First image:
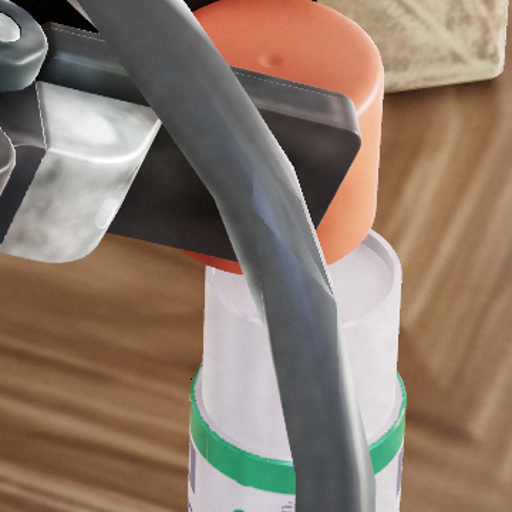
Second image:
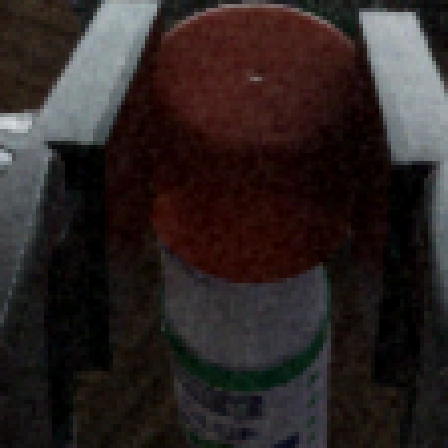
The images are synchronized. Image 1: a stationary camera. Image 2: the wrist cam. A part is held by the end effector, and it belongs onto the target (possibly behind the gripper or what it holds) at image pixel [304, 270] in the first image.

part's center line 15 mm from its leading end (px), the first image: (268, 104)
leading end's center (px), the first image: (263, 203)
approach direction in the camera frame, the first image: [-0.07, 0.77, 0.63]
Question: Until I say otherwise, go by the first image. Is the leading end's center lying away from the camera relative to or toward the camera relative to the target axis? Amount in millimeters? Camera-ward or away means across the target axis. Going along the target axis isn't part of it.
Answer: 3 mm toward
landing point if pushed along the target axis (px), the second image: (254, 250)
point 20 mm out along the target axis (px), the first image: (309, 135)
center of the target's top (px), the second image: (240, 217)
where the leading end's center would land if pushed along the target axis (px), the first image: (260, 284)
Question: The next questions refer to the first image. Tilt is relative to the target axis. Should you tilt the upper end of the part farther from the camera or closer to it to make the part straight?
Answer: farther
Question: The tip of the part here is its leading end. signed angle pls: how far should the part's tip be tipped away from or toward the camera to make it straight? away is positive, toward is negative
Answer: -3°
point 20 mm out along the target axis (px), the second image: (233, 119)
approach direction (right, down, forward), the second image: [0.04, 0.76, 0.65]
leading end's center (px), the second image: (251, 194)
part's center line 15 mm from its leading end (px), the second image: (255, 111)
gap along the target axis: 12 mm
